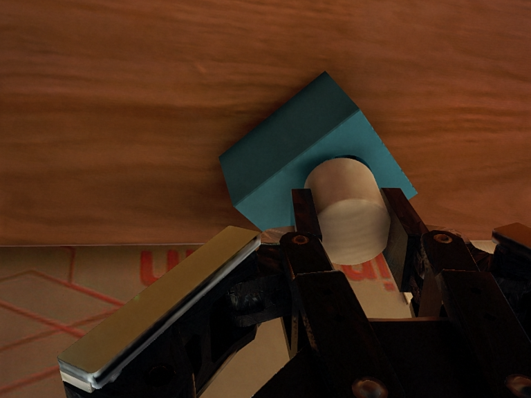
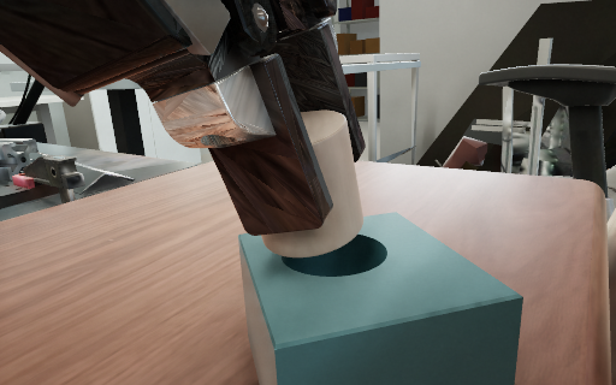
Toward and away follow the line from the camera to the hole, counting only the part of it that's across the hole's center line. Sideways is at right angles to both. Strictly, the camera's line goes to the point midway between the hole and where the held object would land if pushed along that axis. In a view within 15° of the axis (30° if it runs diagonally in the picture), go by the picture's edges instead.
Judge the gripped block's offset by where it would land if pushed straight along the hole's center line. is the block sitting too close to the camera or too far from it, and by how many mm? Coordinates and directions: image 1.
too close to the camera, 5.7 mm

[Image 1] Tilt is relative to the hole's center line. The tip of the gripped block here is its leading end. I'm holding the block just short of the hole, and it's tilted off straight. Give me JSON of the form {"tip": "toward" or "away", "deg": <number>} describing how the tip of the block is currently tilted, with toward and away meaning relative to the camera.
{"tip": "away", "deg": 11}

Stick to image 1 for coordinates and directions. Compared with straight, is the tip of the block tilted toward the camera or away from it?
The tip is tilted 11° away from the camera.

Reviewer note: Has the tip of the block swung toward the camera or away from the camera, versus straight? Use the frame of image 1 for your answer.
The tip has swung 11° away from the camera.

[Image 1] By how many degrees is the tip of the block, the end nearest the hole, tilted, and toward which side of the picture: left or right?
9° to the right
